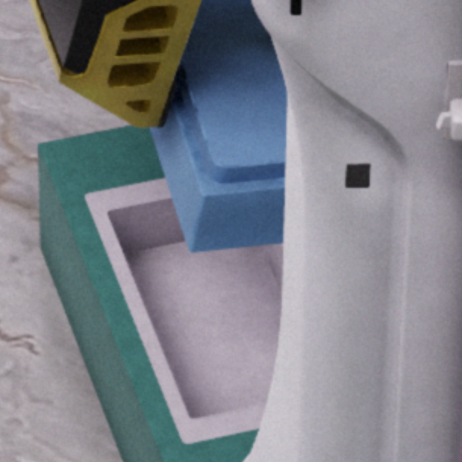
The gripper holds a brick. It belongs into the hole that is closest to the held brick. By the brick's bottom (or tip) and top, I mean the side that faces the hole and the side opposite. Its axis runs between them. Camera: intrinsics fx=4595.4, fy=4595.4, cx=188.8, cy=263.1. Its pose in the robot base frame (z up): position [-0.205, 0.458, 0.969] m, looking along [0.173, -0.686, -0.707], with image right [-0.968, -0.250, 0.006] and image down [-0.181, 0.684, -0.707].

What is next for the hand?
Swing the brick's top 8 degrees left and 5 degrees to the far side, pivoting on its bottom. Shift the brick 1.2 cm to the near side. Then push it straight in.

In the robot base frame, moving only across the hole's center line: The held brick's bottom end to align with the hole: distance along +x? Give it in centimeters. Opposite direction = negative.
-0.3

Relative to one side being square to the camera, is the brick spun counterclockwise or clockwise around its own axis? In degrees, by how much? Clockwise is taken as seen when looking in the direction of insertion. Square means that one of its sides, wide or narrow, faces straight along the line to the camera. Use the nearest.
Counterclockwise, 24 degrees

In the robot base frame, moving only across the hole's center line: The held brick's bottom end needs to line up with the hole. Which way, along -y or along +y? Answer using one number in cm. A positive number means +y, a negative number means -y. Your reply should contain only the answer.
+1.1

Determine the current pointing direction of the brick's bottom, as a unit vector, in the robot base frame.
[0.16, -0.05, -0.99]

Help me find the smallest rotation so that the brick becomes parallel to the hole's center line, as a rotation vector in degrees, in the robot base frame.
[3, 9, 0]

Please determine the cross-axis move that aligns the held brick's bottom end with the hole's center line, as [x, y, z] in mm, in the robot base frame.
[-3.2, 11.4, 0.0]

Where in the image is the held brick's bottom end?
(223, 133)

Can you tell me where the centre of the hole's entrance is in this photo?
(222, 297)

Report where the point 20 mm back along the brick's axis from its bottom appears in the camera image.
(237, 71)

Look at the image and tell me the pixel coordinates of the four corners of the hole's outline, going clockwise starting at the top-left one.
(106, 211), (254, 181), (344, 387), (190, 419)

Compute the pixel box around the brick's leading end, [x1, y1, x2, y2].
[118, 18, 331, 253]

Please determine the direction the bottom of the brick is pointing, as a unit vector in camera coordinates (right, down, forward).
[-0.14, 0.63, 0.76]

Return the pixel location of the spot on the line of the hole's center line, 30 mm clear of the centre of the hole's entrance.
(224, 199)

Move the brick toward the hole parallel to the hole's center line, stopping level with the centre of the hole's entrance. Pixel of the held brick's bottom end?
(221, 259)

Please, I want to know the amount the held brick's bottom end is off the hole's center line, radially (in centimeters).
1.2 cm
